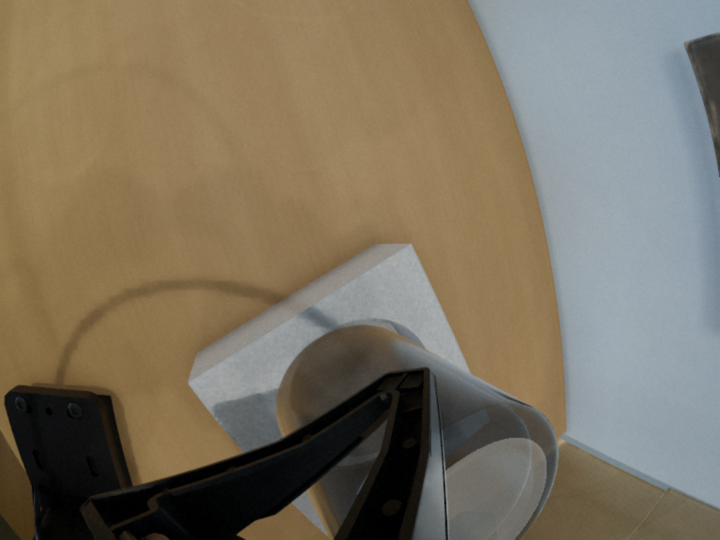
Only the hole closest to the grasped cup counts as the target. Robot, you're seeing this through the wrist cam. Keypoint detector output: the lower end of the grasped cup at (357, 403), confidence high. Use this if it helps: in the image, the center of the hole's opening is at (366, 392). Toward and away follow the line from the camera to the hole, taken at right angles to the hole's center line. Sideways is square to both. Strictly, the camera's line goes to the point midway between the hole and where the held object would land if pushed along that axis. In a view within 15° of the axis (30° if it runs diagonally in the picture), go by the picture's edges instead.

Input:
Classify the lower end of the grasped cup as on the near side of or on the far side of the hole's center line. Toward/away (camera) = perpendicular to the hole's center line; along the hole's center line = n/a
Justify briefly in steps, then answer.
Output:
Leading end at (357, 403), hole at (366, 392)
Gap along the axis ≈ 15.9 mm
Pushed straight in, it lands at (346, 390)
Its miss has a component of 15.1 px to the near side
Scale that way ≈ 1.75 px/mm
Offset = 15.1 / 1.75 = 8.6 mm
So: near side
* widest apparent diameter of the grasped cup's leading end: 159 px
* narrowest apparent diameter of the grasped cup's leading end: 135 px
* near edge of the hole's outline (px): (319, 338)
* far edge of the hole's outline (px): (405, 435)
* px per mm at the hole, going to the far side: 1.7
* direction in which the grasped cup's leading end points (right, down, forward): [-0.36, -0.06, 0.93]
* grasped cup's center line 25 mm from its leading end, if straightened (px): (378, 428)
